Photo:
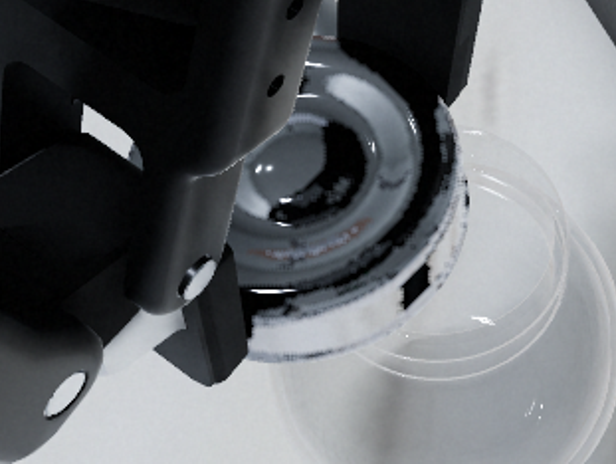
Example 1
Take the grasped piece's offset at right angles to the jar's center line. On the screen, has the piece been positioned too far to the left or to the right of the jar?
It has been positioned too far to the left.
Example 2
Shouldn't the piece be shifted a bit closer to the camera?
No
